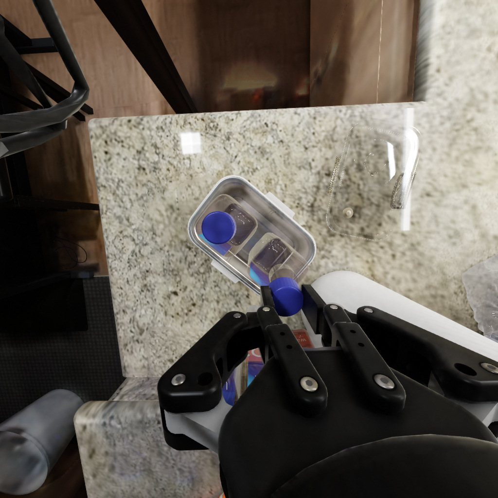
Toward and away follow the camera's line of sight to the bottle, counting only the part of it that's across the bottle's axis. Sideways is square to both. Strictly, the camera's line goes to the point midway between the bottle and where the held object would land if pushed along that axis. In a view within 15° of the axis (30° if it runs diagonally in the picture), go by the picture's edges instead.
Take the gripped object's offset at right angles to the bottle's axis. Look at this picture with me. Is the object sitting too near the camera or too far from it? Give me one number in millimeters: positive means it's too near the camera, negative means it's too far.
-7.0 mm

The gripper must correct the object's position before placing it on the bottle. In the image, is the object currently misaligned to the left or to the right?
To the left

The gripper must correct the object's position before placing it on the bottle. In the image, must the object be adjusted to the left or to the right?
To the right

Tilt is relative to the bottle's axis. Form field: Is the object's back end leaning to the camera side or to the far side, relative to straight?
The back end leans 10.0° to the far side.

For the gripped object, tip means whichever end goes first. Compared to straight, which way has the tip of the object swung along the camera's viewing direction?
Toward the camera
